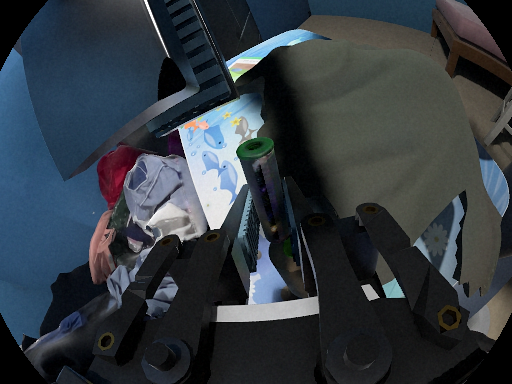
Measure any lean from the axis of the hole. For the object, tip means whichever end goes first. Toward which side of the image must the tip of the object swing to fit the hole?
Right
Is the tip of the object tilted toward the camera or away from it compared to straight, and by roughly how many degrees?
Away from the camera, 6°
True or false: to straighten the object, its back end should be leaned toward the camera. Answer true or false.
false
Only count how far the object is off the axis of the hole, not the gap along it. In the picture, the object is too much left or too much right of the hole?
Too much left
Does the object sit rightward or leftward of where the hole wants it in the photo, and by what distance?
Leftward, 9 mm
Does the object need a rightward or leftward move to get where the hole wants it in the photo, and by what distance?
Rightward, 9 mm
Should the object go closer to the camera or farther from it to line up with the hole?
Closer
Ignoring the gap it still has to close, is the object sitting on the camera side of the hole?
No
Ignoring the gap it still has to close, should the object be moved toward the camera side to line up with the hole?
Yes
